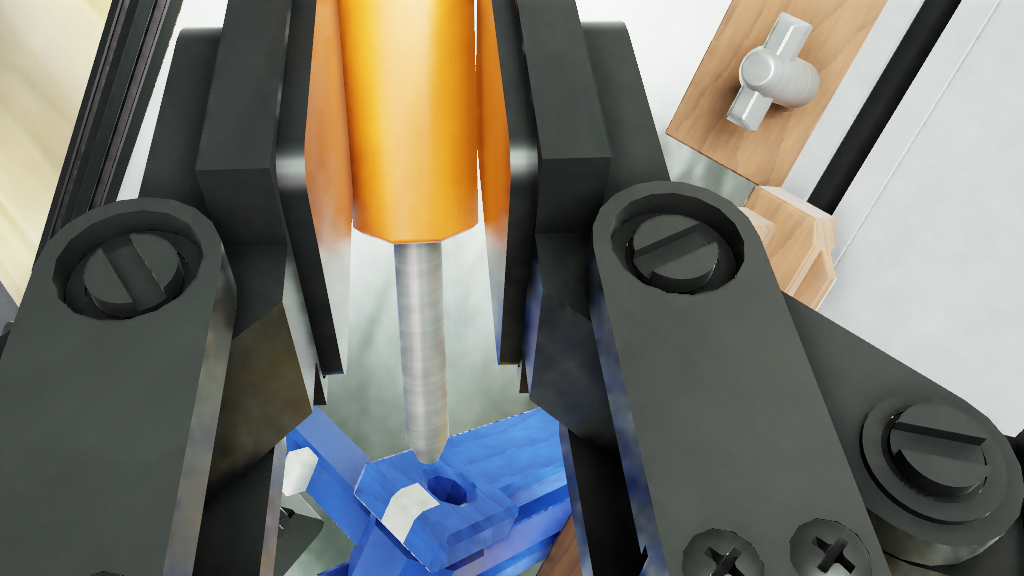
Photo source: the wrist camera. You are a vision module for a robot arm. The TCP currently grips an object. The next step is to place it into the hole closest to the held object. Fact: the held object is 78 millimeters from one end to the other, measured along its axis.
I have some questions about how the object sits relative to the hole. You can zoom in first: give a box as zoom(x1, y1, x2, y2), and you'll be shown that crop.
zoom(250, 206, 620, 576)
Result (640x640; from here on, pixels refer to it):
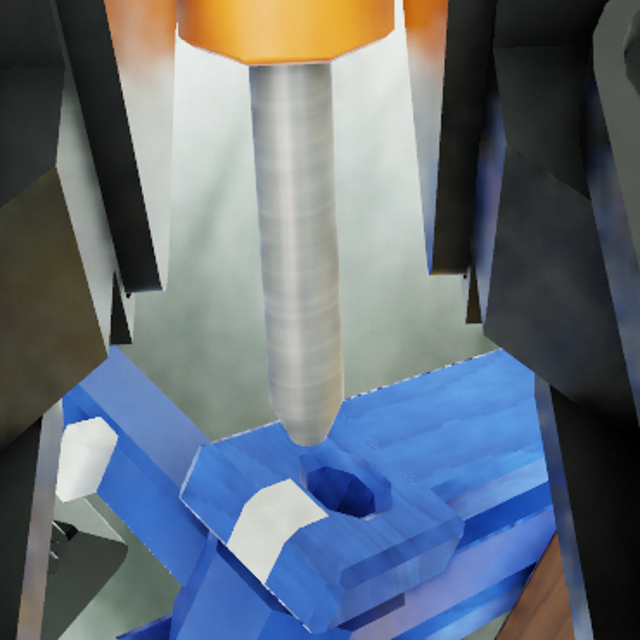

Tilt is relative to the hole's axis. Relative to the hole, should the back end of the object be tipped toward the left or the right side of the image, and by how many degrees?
Toward the right side, 23 degrees

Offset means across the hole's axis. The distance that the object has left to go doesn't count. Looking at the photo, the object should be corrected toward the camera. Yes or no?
No

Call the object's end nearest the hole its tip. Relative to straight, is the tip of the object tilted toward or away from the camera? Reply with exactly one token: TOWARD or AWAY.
AWAY

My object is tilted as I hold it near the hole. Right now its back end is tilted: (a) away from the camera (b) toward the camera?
b
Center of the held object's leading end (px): (308, 437)
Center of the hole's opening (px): (345, 483)
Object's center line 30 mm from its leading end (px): (291, 99)
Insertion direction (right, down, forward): [-0.40, 0.84, 0.35]
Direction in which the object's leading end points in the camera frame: [0.00, 0.91, 0.42]
